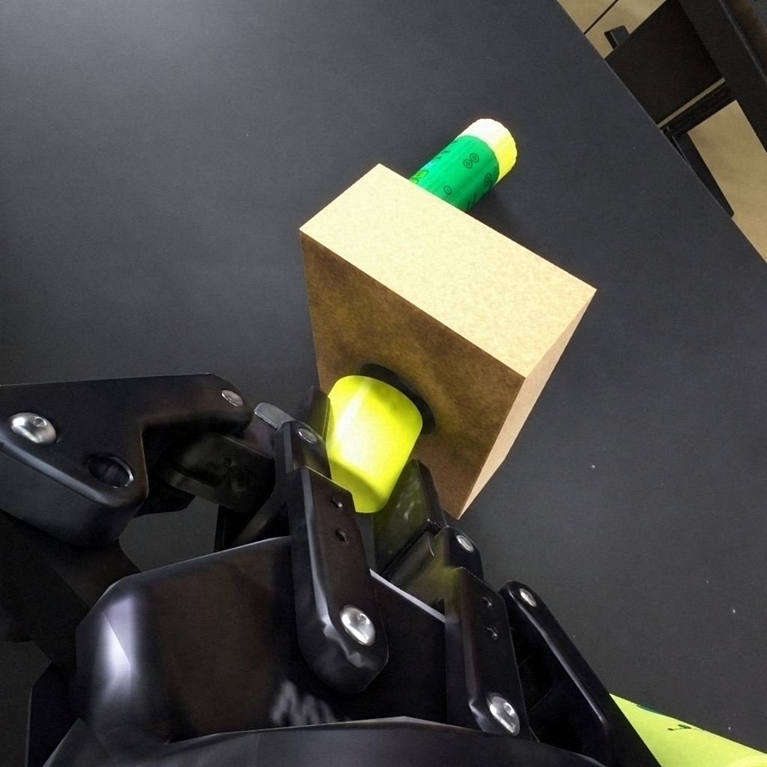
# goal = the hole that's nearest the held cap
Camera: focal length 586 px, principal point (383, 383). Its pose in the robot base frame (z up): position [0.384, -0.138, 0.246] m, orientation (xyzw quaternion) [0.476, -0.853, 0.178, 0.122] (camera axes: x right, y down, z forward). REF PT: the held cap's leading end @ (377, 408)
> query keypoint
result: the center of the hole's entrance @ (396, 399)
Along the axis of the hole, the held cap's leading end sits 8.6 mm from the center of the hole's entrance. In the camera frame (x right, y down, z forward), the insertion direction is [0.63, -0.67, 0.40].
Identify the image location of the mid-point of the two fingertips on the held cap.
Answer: (352, 451)

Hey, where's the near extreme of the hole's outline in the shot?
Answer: (410, 384)

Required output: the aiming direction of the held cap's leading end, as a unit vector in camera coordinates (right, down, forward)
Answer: [0.40, -0.74, 0.55]

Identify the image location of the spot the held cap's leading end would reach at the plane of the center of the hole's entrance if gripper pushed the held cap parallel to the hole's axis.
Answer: (394, 390)

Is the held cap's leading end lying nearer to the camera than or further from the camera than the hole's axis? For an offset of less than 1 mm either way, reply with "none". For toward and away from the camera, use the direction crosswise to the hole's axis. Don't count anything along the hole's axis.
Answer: nearer

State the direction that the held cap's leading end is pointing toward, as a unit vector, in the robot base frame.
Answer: [0.40, -0.89, -0.21]

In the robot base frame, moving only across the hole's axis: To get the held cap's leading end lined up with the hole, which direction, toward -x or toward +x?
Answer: -x

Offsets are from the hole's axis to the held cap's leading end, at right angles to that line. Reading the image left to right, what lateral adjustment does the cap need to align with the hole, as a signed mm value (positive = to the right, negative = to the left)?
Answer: +2.7 mm

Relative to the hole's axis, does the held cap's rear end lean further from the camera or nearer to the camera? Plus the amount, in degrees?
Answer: 10 degrees nearer

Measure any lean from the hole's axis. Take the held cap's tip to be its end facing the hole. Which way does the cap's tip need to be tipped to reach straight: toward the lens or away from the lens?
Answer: Toward the lens, by 10°.

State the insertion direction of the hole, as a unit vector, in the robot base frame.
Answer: [0.23, -0.97, 0.00]
